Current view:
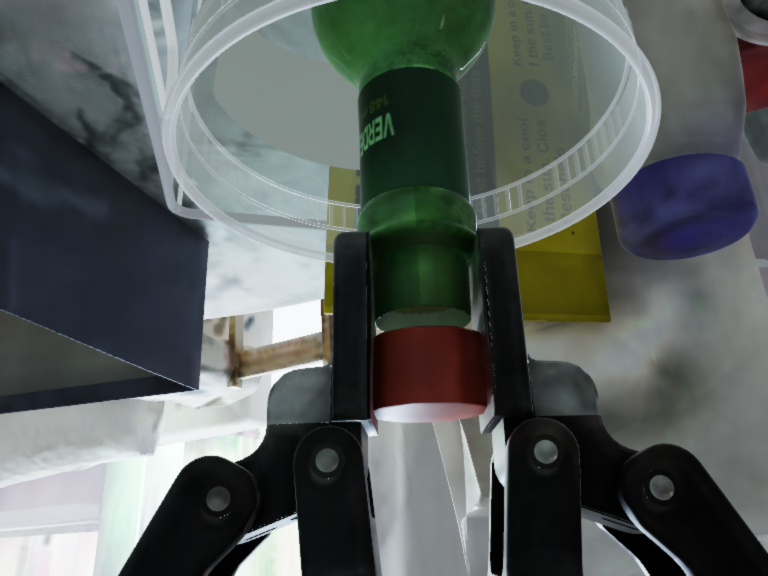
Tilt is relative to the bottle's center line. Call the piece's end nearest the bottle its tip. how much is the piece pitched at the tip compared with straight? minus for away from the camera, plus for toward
+2°
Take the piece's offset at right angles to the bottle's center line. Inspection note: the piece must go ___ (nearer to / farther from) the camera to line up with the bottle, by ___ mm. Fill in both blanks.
Farther from, 4 mm
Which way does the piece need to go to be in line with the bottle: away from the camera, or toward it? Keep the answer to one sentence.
It needs to go away from the camera.
